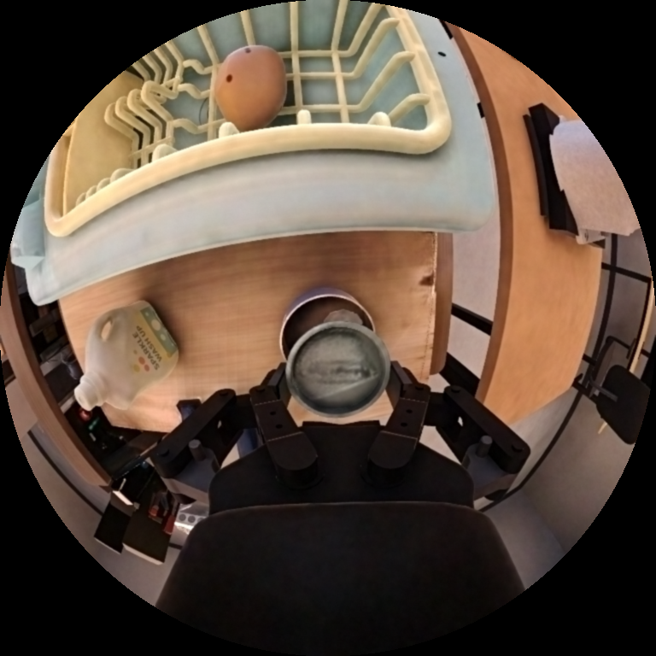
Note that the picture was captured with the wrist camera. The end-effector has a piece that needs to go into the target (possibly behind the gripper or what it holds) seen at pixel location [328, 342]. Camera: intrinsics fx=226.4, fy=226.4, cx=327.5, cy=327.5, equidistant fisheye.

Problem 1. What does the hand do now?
Swing the piece's tail end 8° away from the camera, pivoting on its leading end. Move the piece 0.8 mm left and 17.0 mm toward the camera. Then slide it straight in.
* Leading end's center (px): (338, 369)
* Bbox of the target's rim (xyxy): [282, 296, 373, 381]
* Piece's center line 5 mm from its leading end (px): (338, 372)
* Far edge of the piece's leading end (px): (348, 404)
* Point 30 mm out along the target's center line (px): (335, 365)
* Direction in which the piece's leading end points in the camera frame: [-0.08, -0.22, 0.97]
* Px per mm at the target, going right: 1.6
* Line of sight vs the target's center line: 25°
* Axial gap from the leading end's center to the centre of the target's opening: 6.3 mm
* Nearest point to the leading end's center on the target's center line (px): (330, 346)
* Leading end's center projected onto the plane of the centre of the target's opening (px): (336, 364)
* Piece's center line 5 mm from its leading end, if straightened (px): (339, 373)
